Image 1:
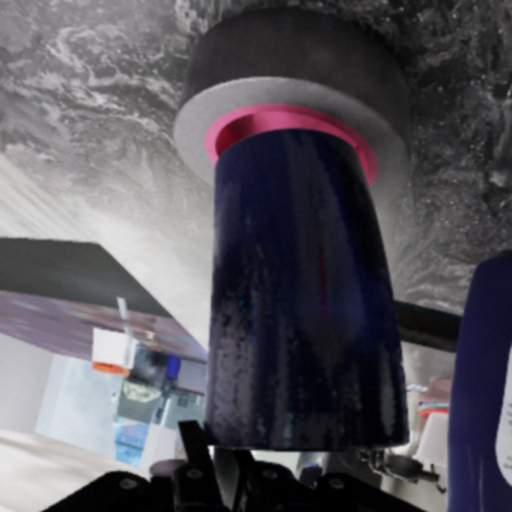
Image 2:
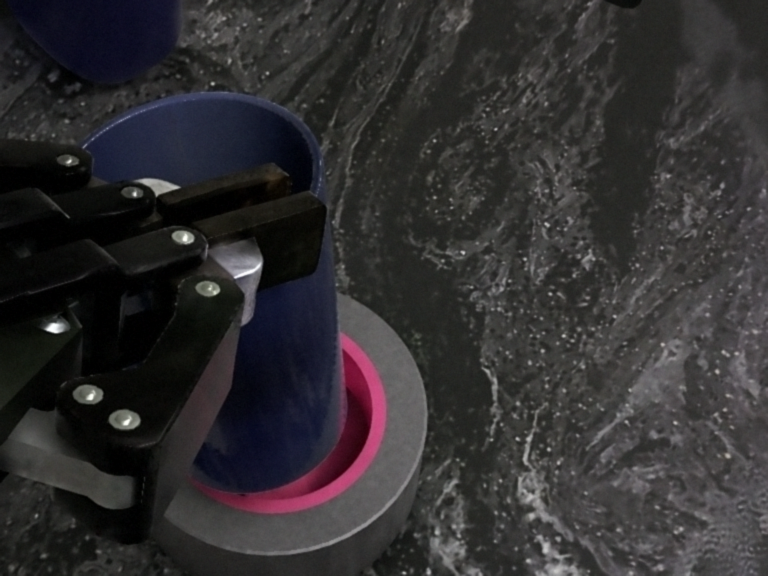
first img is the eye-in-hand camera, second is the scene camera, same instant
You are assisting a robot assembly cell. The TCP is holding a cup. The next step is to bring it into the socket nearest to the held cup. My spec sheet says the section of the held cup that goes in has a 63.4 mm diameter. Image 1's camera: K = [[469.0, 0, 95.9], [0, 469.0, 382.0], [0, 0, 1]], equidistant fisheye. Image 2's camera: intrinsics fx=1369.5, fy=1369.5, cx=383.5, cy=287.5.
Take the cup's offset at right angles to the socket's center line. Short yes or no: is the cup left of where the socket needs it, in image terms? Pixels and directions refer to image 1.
Yes
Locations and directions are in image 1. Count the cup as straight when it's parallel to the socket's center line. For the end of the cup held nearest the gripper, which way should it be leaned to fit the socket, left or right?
left
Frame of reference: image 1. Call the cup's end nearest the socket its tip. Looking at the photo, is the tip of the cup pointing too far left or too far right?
It's pointing too far left.
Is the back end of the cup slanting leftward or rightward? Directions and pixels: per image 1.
It slants rightward.
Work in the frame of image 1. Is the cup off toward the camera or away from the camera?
toward the camera
